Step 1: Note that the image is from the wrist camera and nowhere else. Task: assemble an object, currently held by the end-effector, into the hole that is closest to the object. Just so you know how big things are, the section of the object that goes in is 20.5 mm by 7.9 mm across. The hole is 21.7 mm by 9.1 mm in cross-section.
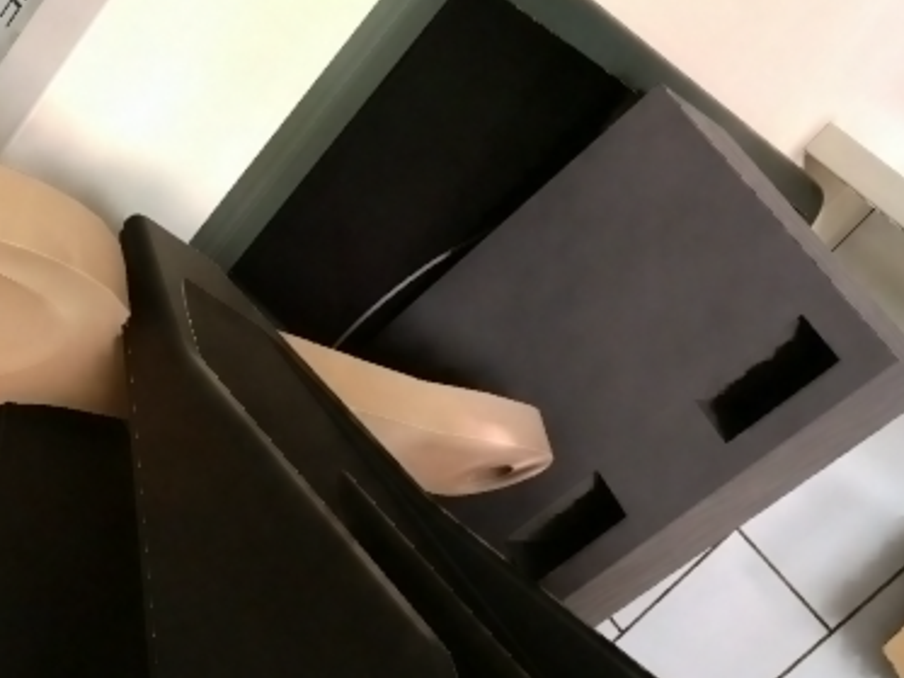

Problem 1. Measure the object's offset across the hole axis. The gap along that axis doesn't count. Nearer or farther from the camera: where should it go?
nearer

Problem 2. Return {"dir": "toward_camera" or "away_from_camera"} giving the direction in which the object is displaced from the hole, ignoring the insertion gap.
{"dir": "away_from_camera"}

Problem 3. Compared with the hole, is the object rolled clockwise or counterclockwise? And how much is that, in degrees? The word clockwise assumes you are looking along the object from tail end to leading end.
15 degrees clockwise

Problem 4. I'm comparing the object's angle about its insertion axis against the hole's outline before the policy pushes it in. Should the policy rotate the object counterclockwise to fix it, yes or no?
Yes.

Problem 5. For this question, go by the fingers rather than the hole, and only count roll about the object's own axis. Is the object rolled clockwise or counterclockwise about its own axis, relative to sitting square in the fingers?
Clockwise

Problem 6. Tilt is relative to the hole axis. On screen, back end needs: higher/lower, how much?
Lower, 5°

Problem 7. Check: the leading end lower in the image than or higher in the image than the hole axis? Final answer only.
Higher

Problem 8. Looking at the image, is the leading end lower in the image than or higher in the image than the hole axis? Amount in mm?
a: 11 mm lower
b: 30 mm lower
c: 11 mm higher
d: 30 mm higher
c
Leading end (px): (513, 459)
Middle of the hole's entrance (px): (563, 528)
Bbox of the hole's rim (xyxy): [502, 469, 627, 587]
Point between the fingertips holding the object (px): (113, 300)
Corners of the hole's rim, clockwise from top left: (502, 540), (596, 469), (627, 516), (529, 587)
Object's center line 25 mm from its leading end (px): (437, 437)
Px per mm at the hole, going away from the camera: 5.5
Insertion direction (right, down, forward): [0.62, 0.20, 0.76]
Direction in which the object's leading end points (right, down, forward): [0.60, 0.28, 0.75]

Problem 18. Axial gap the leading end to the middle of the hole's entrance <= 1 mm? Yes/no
No
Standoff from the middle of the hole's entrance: 8 mm
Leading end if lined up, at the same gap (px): (540, 528)
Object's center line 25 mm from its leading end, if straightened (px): (434, 450)
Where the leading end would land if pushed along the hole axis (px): (536, 461)
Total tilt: 5 degrees
